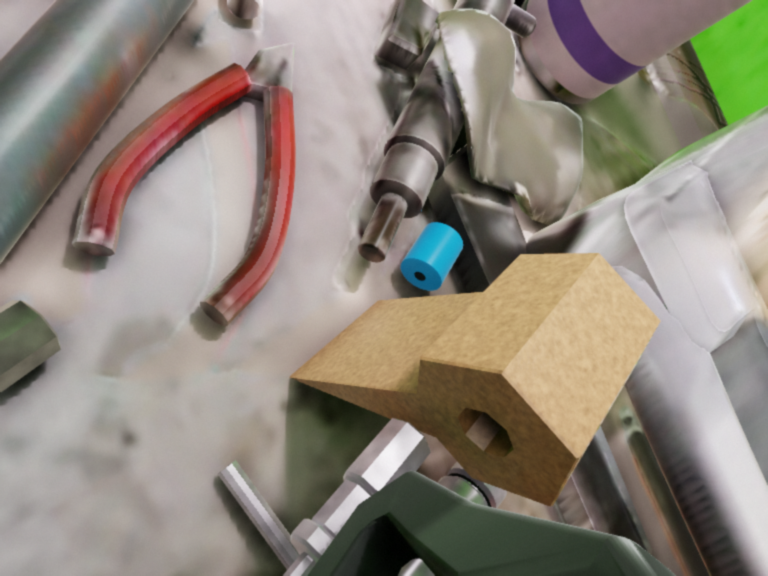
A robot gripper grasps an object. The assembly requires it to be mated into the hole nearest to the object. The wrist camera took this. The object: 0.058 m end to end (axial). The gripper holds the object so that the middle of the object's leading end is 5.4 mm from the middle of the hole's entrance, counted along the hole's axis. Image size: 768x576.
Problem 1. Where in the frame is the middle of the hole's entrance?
[484, 432]
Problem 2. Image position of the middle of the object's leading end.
[410, 436]
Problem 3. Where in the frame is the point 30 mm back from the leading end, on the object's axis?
[322, 542]
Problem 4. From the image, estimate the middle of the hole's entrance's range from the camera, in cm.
11.8 cm
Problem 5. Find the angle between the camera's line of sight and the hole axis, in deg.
59°
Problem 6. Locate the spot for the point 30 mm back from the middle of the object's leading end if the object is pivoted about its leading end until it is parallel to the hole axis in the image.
[319, 540]
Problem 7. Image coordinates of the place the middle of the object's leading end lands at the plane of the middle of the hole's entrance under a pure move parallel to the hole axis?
[424, 420]
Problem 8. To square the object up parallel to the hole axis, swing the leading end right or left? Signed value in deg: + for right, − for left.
1
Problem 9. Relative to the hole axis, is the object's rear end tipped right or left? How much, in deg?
Right, 1°
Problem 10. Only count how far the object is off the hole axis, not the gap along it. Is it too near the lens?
No
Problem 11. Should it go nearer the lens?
Yes
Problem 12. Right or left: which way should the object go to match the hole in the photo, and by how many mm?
Right, 11.7 mm
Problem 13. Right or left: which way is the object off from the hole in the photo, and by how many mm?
Left, 11.7 mm
